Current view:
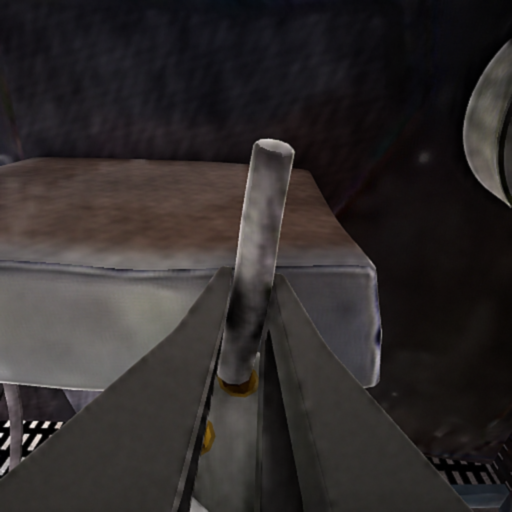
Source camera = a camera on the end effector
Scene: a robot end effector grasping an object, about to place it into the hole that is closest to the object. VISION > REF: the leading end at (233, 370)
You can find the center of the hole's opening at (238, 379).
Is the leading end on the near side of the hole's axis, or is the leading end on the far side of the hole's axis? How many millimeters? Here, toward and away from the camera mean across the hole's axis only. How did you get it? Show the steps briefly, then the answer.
Leading end at (233, 370), hole at (238, 379)
Gap along the axis ≈ 15.4 mm
Pushed straight in, it lands at (227, 396)
Its miss has a component of 19.7 px to the near side
Scale that way ≈ 2.54 px/mm
Offset = 19.7 / 2.54 = 7.8 mm
Final answer: Near side, 7.8 mm

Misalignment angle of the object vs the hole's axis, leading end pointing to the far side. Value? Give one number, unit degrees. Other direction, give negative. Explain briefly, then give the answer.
Leading end at (233, 370)
50 mm back along its center line: (259, 243)
If it were straight, that would be at (261, 244)
The difference has a component of 0.4 px to the far side
At about 2.43 px/mm, that's 0.4 / 2.43 = 0.2 mm
Its tail end leans asin(0.2 / 50) = 0° that way
Final answer: 0

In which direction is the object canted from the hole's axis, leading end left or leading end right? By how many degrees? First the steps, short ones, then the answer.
Leading end at (233, 370)
50 mm back along its center line: (259, 243)
If it were straight, that would be at (261, 244)
The difference has a component of 1.8 px left
At about 4.26 px/mm, that's 1.8 / 4.26 = 0.4 mm
Its tail end leans asin(0.4 / 50) = 0° that way
Final answer: 0°
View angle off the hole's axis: 34°
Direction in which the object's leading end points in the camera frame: [-0.16, 0.79, 0.60]
